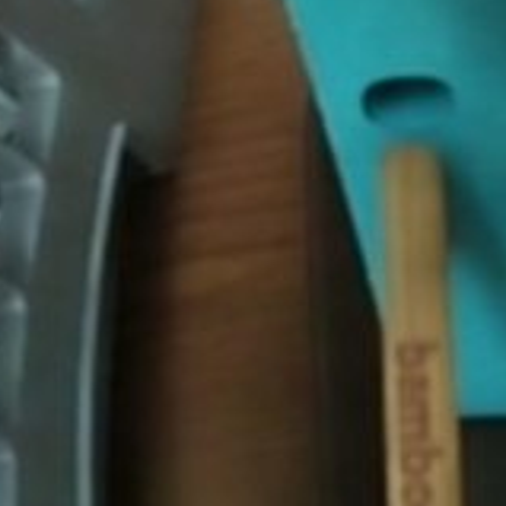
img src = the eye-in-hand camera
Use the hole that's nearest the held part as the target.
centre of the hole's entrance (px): (407, 102)
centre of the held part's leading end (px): (408, 153)
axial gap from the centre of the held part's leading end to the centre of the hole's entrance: 1.4 mm
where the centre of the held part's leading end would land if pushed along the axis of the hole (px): (408, 145)
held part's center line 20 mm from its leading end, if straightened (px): (418, 278)

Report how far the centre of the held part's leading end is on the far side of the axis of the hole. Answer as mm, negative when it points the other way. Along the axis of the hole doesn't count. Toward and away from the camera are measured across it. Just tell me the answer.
8.5

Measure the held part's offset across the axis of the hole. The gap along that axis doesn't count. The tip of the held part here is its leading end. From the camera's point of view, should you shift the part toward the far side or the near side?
The near side

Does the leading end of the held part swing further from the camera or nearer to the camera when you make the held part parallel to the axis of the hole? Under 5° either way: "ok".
ok

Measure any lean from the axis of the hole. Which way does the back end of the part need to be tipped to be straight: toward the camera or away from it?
The back end needs to be tipped toward the camera.
